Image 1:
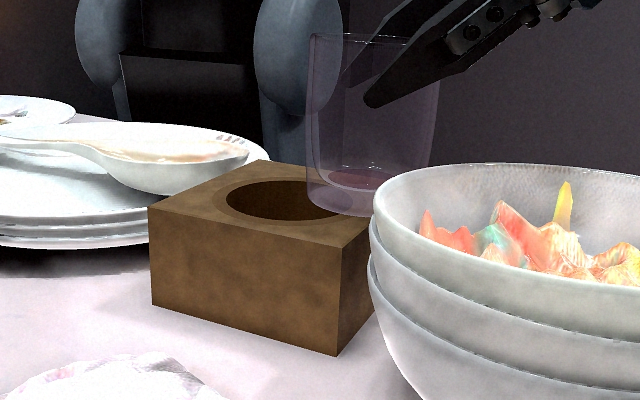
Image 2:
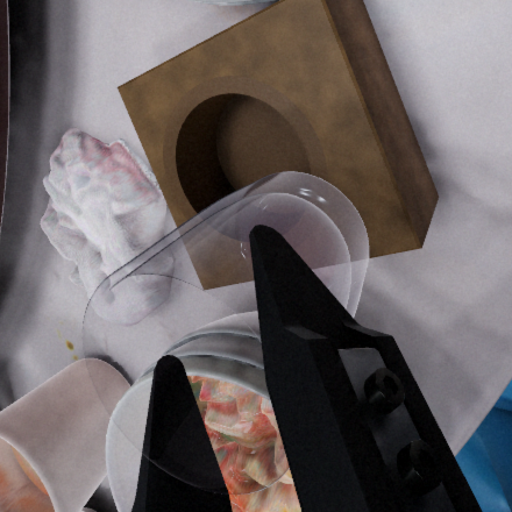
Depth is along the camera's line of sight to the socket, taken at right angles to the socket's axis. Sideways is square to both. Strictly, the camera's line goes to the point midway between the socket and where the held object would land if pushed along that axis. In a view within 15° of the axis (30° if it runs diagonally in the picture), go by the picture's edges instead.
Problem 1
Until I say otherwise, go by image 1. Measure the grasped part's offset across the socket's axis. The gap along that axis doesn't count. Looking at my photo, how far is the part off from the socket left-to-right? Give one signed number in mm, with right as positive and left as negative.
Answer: +32 mm
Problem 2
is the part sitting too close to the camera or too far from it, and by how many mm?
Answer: too far from the camera, 1 mm
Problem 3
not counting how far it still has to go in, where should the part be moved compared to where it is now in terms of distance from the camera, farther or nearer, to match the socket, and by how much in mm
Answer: nearer, 1 mm
